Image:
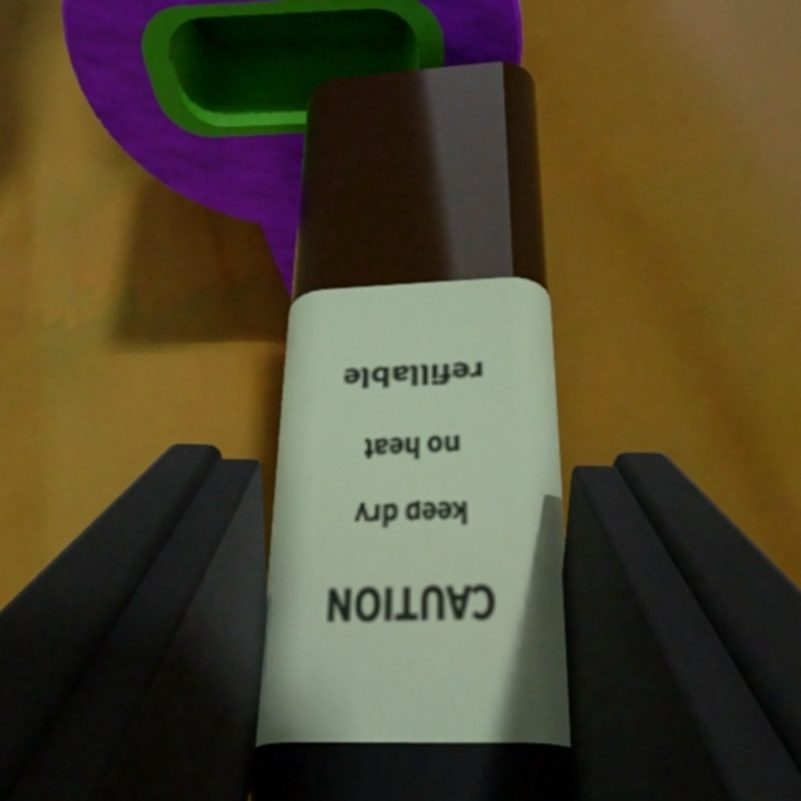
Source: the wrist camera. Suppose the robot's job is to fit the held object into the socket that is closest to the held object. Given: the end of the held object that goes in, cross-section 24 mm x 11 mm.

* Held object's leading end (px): (421, 113)
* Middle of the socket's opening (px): (295, 71)
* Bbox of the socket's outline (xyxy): [168, 8, 418, 126]
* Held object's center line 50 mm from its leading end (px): (417, 546)
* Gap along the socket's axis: 0.6 cm
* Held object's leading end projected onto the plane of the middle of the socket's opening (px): (420, 70)
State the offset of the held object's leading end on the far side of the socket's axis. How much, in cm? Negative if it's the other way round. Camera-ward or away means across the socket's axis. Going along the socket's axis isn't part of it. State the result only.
-0.1
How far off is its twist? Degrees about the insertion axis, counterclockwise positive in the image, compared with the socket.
+4.6
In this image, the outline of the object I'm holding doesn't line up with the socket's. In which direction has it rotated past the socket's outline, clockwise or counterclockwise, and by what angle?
Counterclockwise, 4.6°.
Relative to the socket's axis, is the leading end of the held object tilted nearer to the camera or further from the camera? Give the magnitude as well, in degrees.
Nearer, 0.7°
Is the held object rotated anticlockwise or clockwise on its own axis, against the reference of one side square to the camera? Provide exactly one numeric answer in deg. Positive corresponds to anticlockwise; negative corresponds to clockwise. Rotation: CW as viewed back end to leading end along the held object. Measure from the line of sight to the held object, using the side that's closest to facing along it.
5.6
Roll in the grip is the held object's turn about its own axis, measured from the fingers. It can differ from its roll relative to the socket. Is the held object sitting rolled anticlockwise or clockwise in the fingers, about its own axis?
Anticlockwise
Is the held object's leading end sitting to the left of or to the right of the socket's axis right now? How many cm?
Right, 1.4 cm
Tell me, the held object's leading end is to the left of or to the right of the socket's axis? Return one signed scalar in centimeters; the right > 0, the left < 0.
1.4
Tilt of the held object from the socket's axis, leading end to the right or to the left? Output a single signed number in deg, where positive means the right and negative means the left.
1.3
